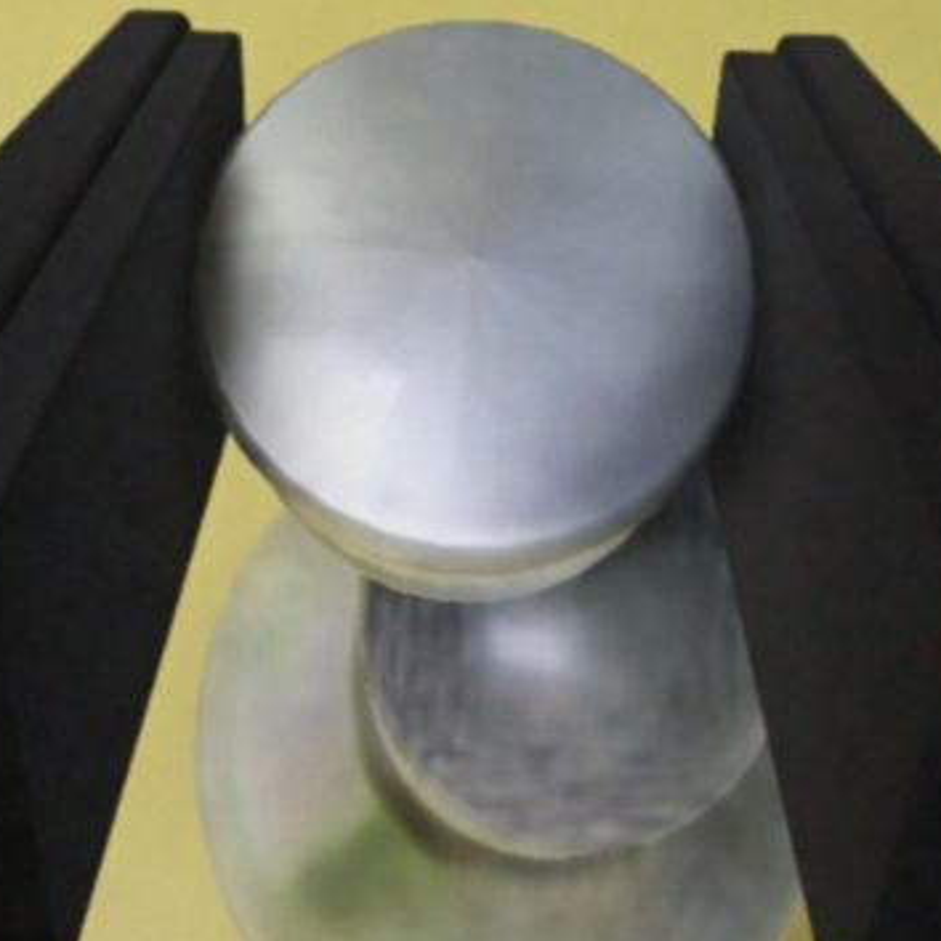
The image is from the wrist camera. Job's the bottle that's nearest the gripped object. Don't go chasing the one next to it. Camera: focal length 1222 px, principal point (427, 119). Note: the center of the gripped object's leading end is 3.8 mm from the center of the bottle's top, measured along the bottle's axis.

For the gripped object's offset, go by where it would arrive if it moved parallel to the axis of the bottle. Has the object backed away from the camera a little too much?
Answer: Yes
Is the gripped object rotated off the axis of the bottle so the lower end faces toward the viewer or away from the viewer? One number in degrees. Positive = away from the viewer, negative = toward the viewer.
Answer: 7
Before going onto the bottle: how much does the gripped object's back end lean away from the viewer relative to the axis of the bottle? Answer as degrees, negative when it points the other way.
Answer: -7
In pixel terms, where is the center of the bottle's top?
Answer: (571, 600)
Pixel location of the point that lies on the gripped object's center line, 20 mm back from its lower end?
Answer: (473, 273)
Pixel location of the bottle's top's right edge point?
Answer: (787, 671)
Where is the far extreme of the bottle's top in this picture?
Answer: (619, 400)
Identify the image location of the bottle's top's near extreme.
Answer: (514, 840)
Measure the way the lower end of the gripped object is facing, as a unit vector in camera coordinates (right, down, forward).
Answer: [0.01, 0.43, 0.90]
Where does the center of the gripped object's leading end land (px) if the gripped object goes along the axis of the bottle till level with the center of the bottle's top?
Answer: (464, 389)
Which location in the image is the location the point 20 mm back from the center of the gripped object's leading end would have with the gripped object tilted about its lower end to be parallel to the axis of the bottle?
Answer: (482, 231)
